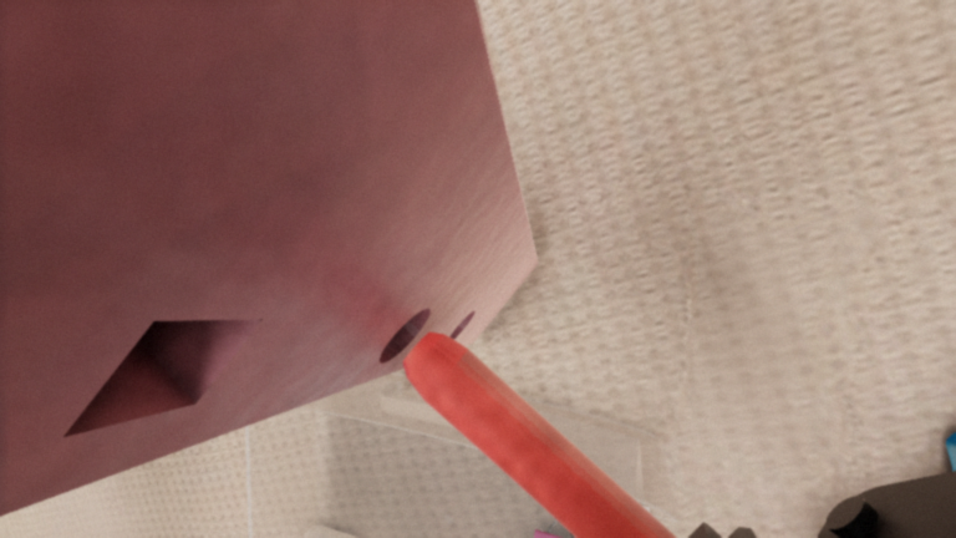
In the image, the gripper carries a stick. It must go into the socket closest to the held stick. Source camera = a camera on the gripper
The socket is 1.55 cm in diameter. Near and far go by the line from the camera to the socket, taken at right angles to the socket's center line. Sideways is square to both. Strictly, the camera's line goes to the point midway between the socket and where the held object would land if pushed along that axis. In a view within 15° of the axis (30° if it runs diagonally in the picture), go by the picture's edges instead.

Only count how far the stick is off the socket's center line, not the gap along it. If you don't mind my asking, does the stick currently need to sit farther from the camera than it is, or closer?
closer

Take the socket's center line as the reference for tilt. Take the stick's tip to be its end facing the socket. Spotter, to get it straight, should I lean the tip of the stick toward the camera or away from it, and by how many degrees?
Away from the camera, 7°

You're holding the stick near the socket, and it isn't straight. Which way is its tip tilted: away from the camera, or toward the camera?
toward
